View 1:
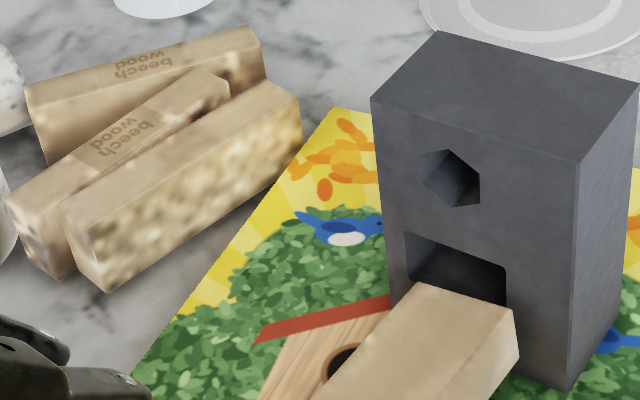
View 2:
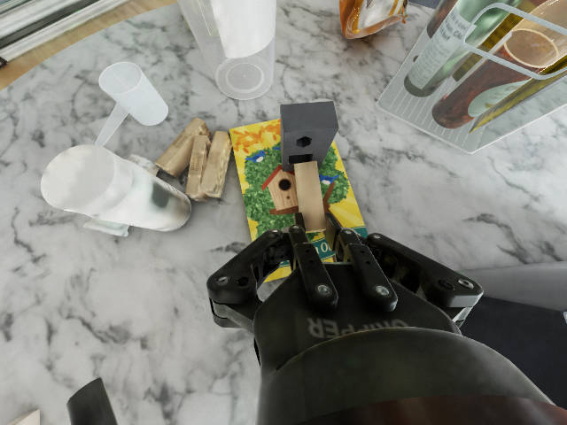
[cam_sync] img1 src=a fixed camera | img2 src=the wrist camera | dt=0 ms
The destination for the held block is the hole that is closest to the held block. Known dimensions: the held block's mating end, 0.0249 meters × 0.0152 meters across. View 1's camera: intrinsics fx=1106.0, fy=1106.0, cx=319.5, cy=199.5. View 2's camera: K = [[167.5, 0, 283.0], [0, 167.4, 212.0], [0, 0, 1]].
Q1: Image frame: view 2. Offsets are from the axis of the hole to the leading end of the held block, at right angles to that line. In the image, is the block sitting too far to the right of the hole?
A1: Yes

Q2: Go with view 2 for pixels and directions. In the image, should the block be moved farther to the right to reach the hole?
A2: No

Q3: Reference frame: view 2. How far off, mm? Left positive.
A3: -4 mm

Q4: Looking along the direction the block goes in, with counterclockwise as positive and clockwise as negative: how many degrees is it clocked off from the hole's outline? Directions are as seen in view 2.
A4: 8°

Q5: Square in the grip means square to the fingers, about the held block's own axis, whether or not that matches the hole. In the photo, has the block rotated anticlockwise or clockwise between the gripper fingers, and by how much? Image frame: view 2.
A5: It has rotated 8° anticlockwise between the fingers.

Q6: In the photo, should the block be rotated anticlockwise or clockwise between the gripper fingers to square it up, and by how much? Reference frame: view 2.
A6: It should be rotated 8° clockwise between the fingers.

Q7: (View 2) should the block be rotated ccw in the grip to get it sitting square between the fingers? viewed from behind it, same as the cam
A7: no

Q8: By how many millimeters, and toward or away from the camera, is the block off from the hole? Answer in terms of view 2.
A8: 8 mm away from the camera.
